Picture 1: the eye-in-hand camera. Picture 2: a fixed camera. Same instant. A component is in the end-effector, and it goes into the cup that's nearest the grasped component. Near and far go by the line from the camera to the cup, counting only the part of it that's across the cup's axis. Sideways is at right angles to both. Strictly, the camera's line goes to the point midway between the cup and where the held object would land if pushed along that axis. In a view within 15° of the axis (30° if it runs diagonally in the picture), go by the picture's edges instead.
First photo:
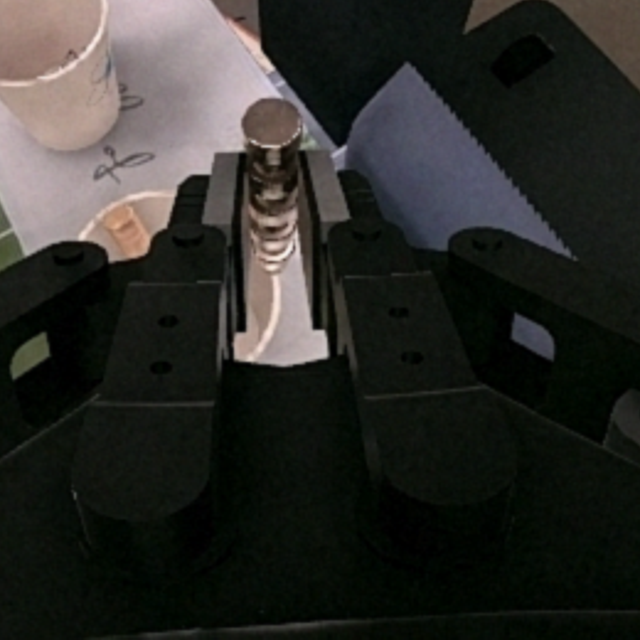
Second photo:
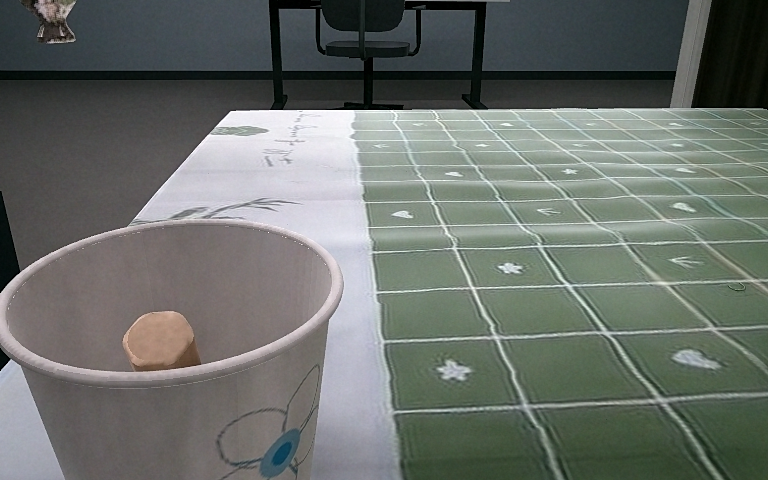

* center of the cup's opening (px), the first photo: (168, 287)
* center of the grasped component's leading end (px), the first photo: (273, 262)
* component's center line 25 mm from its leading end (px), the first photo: (273, 229)
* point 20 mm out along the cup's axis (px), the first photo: (159, 270)
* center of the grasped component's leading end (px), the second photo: (57, 41)
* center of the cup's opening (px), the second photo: (182, 276)
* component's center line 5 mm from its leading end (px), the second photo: (52, 18)
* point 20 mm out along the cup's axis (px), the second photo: (171, 191)
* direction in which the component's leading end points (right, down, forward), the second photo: [0.02, 0.92, 0.39]
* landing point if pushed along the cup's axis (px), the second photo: (92, 236)
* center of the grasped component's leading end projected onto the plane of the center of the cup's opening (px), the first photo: (277, 305)

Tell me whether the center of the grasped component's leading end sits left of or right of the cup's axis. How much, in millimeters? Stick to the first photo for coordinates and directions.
33.6 mm right

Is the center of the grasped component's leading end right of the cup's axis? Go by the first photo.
yes

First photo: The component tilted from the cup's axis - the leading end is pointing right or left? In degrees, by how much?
1 deg left

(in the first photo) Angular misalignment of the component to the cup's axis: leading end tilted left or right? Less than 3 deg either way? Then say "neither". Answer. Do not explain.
neither

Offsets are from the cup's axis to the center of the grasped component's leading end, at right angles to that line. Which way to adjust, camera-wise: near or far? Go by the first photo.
Far.

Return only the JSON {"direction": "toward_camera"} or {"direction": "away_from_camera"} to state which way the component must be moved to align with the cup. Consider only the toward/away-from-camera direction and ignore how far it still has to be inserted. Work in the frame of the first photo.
{"direction": "away_from_camera"}
